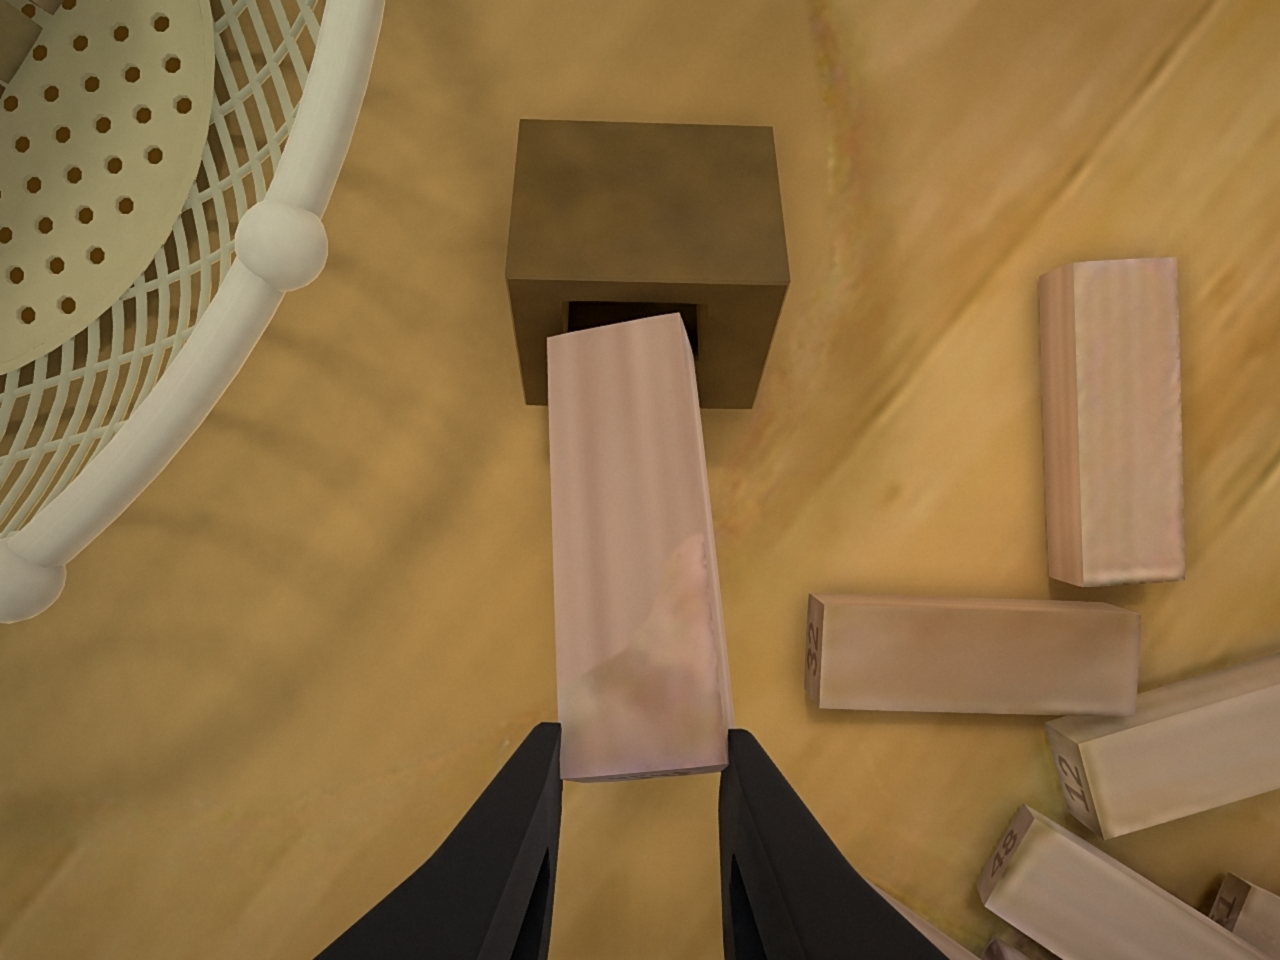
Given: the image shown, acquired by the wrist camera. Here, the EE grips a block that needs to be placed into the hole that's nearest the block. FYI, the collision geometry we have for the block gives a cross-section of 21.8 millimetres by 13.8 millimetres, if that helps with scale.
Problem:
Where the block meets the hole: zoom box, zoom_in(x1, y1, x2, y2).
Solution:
zoom_in(190, 250, 860, 920)
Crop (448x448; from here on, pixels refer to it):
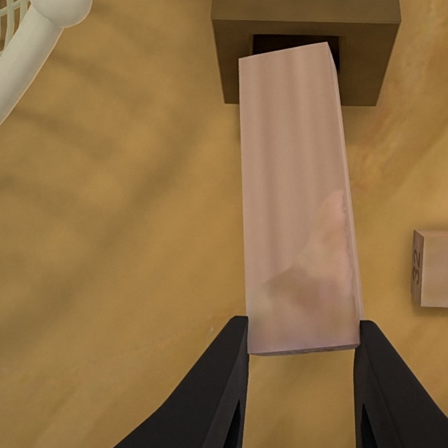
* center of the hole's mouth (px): (297, 55)
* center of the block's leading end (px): (289, 64)
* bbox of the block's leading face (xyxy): [238, 40, 336, 85]
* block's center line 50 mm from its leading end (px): (304, 269)
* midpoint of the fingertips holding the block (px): (302, 342)
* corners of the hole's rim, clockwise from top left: (248, 33), (347, 35), (340, 74), (250, 72)
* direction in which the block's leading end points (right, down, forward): [-0.07, -0.92, 0.40]
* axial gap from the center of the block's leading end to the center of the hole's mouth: 2.7 mm
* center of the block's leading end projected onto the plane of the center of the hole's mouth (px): (289, 55)
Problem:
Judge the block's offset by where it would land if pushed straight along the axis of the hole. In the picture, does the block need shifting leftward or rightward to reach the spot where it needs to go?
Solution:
It needs shifting rightward.
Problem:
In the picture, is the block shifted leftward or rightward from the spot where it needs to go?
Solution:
It's shifted leftward.
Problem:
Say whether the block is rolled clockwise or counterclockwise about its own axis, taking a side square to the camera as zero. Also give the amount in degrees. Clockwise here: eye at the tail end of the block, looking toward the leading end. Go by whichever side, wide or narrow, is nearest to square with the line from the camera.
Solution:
counterclockwise, 12°
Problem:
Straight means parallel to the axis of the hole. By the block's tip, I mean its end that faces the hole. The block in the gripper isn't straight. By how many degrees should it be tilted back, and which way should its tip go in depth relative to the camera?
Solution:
5°, tip away from the camera
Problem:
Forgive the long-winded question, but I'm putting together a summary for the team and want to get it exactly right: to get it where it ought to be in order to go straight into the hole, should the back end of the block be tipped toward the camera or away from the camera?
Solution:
Toward
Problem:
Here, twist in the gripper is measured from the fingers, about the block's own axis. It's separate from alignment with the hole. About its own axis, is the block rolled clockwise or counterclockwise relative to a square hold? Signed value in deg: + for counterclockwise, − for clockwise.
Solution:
14
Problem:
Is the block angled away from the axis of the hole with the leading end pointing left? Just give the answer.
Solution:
yes
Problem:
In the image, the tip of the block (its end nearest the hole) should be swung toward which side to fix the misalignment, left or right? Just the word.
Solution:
right
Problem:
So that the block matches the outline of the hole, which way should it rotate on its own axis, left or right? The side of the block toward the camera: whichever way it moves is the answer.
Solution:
right
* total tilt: 6°
